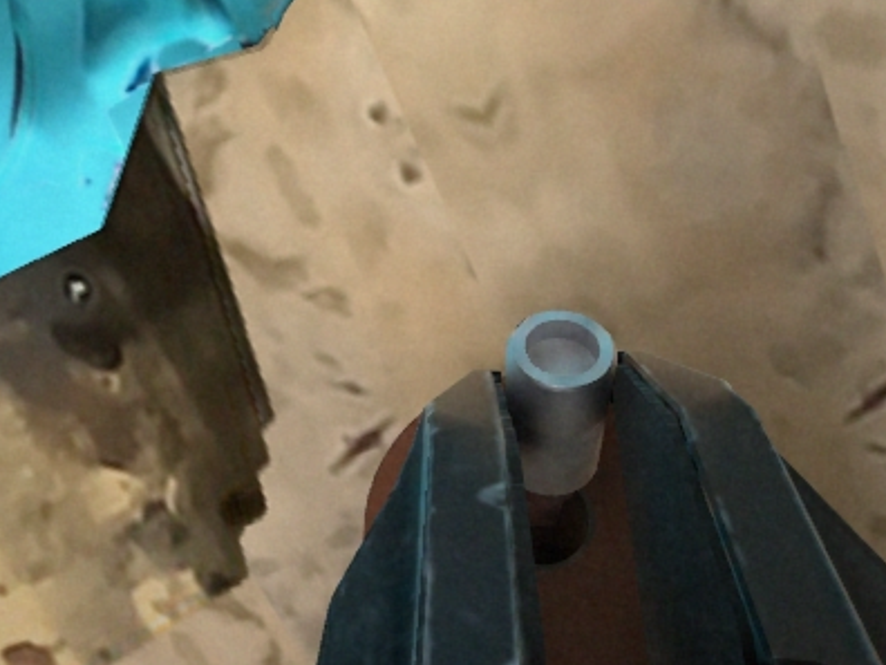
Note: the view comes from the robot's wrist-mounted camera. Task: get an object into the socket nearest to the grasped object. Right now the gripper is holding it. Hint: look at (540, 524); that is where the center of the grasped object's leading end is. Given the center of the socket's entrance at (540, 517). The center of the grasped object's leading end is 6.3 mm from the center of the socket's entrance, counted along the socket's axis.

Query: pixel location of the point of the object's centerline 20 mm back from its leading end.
(551, 432)
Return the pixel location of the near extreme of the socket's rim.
(535, 564)
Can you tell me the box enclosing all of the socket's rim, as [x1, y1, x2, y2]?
[492, 474, 589, 564]
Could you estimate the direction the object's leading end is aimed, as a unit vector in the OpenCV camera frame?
[-0.02, 0.74, 0.67]
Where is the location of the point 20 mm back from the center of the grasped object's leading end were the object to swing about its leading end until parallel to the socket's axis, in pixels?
(548, 444)
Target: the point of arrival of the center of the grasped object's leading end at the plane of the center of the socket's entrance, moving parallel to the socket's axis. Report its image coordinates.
(538, 545)
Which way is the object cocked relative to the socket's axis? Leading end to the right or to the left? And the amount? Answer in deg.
1° left
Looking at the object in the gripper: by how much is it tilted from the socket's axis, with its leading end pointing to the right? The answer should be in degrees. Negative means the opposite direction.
-1
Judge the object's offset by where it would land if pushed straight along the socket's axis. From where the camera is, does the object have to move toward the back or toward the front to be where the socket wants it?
back
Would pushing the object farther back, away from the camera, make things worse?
No
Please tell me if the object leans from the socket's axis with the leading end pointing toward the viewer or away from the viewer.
Toward
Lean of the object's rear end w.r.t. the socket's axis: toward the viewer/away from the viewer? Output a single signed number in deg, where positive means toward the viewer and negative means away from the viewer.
-5
